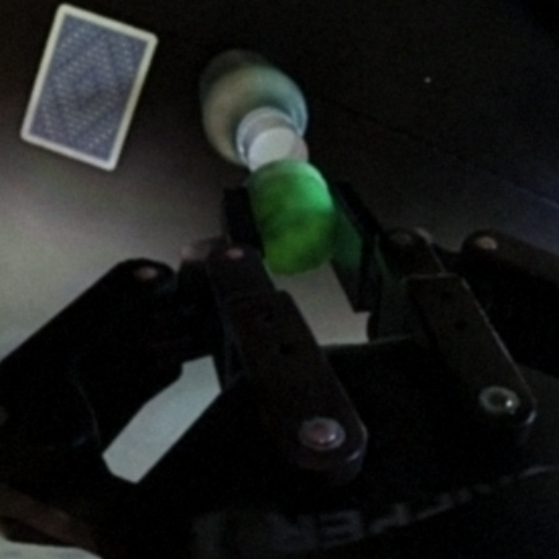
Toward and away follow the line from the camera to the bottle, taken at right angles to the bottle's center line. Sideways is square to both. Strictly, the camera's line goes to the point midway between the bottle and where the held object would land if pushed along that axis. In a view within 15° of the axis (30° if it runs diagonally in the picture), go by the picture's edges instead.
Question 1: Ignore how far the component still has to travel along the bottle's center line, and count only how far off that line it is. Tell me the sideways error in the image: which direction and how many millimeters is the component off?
Left, 4 mm
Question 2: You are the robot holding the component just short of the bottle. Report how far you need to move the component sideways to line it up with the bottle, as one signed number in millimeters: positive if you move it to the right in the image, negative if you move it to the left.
+4 mm
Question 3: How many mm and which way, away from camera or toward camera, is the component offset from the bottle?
1 mm away from the camera.
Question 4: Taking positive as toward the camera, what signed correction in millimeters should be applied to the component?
+1 mm
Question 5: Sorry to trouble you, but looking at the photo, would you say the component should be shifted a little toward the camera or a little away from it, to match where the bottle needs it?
toward
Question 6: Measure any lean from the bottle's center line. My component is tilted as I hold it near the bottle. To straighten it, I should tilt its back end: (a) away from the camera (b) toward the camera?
b
